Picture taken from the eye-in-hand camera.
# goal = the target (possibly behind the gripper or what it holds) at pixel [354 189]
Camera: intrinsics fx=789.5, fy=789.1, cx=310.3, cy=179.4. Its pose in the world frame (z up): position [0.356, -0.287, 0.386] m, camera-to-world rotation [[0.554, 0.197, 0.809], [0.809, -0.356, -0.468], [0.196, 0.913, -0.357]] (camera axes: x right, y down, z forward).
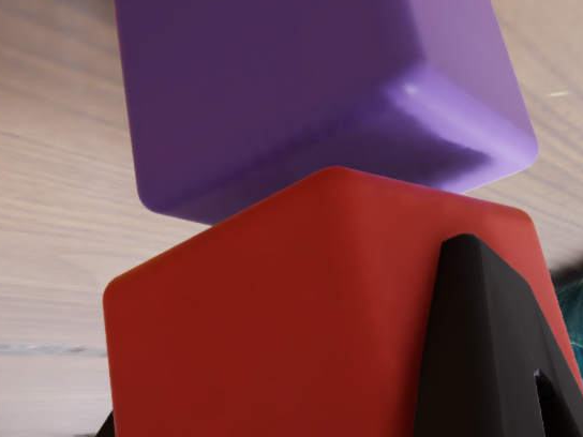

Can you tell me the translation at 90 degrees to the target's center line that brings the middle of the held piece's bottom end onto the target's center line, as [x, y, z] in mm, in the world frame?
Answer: [3.9, 4.7, 0.0]
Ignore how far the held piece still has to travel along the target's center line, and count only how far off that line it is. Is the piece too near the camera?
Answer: Yes
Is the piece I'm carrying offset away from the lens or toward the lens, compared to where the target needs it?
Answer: It's offset toward the lens.
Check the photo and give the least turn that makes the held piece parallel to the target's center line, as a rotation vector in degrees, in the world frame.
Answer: [-1, 0, 0]
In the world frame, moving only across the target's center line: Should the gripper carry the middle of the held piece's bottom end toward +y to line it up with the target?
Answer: Yes
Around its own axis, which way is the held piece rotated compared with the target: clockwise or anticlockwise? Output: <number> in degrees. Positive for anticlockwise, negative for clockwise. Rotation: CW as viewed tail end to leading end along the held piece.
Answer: 9
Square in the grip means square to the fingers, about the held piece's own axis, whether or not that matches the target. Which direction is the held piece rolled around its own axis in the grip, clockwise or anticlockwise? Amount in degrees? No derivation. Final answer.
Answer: 7° anticlockwise
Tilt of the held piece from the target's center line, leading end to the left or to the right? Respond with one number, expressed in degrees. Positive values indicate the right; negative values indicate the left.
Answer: 1
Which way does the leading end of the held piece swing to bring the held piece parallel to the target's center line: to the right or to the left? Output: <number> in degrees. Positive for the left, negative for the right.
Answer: 1
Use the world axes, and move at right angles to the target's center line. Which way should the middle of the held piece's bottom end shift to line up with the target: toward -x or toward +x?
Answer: +x
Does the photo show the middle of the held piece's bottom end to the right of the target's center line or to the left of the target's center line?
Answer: Left
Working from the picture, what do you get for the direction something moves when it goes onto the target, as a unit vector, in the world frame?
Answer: [0.00, 0.00, -1.00]
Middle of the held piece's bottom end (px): (319, 241)
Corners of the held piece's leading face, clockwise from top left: (95, 280), (330, 153), (531, 203), (312, 291)
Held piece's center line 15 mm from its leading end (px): (342, 356)
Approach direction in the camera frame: [-0.20, -0.91, 0.36]
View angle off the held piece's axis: 74°
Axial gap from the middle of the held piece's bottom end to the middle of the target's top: 6.3 mm
